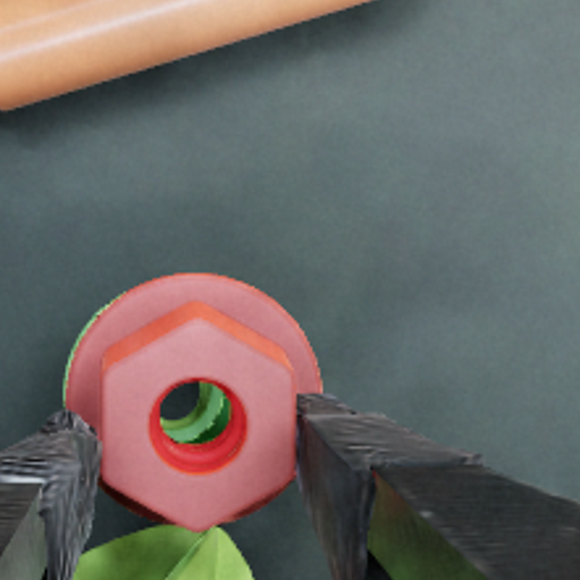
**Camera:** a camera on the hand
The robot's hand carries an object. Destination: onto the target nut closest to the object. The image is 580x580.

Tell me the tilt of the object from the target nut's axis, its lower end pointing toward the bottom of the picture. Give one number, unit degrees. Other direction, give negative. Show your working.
Lower end at [193, 398]
10 mm back along its center line: [197, 419]
If it were straight, that would be at [194, 397]
The difference has a component of 22.1 px toward the bottom of the picture
At about 8.05 px/mm, that's 22.1 / 8.05 = 2.7 mm
Its back end leans asin(2.7 / 10) = 16° that way, so its lower end points toward the top of the picture
Answer: -16
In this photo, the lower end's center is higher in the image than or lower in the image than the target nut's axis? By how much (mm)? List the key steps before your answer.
Lower end at [193, 398], target nut at [171, 390]
Gap along the axis ≈ 26.3 mm
Pushed straight on, it lands at [191, 399]
Its miss has a component of 9.6 px toward the bottom of the picture
Scale that way ≈ 6.44 px/mm
Offset = 9.6 / 6.44 = 1.5 mm
Answer: 1.5 mm lower
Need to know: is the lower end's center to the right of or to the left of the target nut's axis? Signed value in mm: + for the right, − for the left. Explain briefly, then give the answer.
Lower end at [193, 398], target nut at [171, 390]
Gap along the axis ≈ 26.3 mm
Pushed straight on, it lands at [191, 399]
Its miss has a component of 19.3 px to the right
Scale that way ≈ 6.31 px/mm
Offset = 19.3 / 6.31 = 3.1 mm
Answer: 3.1
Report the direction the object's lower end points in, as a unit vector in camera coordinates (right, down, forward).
[-0.02, -0.06, 1.00]
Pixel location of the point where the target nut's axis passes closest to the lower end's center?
[171, 387]
